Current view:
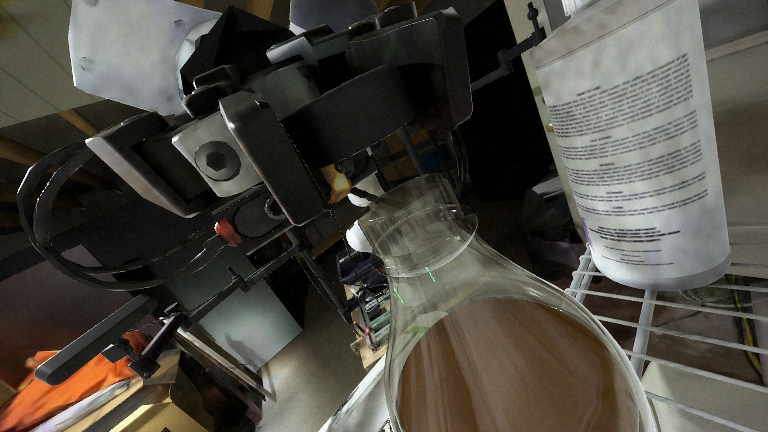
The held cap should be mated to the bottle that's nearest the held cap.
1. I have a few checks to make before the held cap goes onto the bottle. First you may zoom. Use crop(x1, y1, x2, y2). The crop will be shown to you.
crop(260, 50, 490, 280)
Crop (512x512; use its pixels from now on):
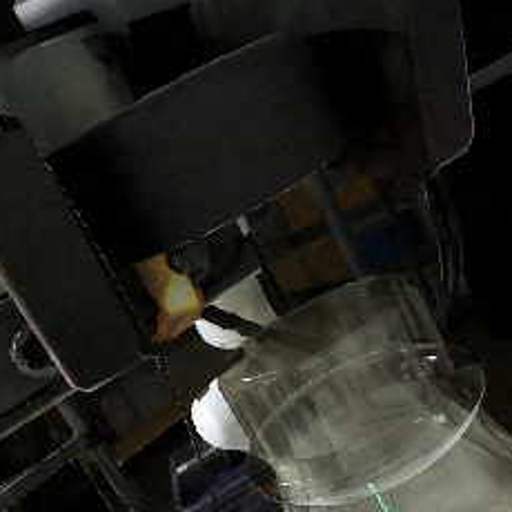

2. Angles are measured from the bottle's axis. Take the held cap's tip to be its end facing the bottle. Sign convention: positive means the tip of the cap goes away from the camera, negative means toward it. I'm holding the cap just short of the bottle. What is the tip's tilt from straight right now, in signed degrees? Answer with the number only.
8

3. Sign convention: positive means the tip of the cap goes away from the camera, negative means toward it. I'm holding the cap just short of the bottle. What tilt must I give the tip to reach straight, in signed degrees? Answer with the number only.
-8

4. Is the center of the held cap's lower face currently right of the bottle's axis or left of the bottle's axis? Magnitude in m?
left, 0.003 m

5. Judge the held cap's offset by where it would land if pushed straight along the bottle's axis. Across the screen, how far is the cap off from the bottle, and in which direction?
3 mm to the left

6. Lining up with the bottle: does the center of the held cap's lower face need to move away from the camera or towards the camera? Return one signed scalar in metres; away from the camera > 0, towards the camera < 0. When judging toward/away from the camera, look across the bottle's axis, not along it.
-0.004

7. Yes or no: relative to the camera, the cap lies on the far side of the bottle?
Yes
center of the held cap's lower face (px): (218, 202)
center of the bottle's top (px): (309, 322)
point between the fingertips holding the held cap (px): (279, 157)
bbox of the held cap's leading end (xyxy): [96, 139, 347, 272]
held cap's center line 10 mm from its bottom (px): (173, 112)
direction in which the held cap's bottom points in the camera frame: [0.42, 0.81, 0.42]
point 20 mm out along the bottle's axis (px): (219, 151)
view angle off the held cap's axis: 83°
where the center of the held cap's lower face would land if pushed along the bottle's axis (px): (285, 325)
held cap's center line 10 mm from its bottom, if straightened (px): (171, 115)
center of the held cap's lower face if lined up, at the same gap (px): (239, 190)
